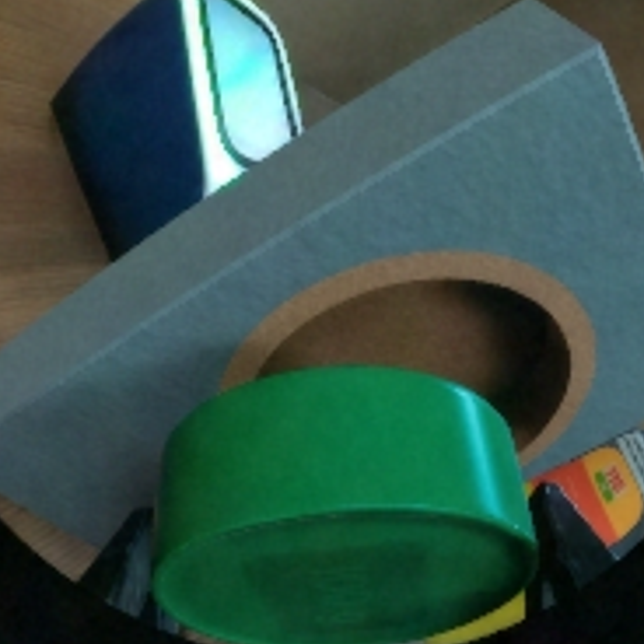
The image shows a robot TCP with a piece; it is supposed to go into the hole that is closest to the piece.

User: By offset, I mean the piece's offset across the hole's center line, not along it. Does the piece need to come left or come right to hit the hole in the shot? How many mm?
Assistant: Right, 17.6 mm
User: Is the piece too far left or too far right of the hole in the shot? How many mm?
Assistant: Left, 17.6 mm
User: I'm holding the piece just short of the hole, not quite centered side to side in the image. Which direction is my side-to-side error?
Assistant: Leftward.
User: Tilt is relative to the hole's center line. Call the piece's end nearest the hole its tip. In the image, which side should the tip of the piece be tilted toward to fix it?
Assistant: Left
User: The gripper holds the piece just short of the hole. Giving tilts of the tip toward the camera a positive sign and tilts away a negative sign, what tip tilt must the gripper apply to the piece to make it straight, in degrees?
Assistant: -3°
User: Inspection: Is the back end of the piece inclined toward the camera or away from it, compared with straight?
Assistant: The back end is inclined 3° away from the camera.
